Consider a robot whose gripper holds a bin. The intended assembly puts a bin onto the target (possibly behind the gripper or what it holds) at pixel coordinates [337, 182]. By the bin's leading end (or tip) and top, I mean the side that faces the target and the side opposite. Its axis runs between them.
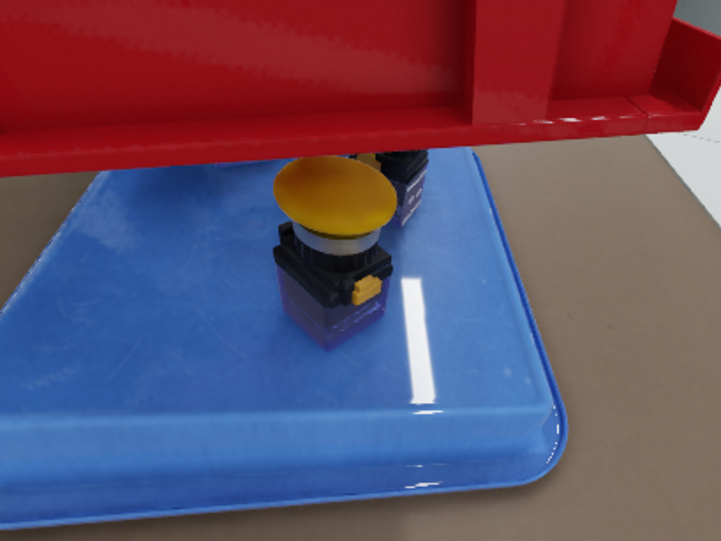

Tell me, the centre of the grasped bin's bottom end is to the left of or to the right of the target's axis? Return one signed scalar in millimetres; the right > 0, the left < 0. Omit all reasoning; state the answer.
-3.3

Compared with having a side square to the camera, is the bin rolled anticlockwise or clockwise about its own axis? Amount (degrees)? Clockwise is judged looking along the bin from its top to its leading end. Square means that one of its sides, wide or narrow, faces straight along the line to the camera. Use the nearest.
clockwise, 7.5°

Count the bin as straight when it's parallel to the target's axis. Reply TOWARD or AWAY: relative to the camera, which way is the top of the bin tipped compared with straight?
AWAY

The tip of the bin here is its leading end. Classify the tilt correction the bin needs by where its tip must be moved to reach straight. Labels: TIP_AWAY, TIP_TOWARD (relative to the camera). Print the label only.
TIP_AWAY

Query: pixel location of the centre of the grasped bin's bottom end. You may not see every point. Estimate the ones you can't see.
[324, 61]

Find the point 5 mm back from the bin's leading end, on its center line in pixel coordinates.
[319, 37]

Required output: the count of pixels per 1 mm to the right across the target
3.2

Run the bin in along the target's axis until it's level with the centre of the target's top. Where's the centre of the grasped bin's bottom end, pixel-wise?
[327, 180]

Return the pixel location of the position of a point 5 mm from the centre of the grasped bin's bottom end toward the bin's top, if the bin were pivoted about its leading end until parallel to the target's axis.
[324, 38]
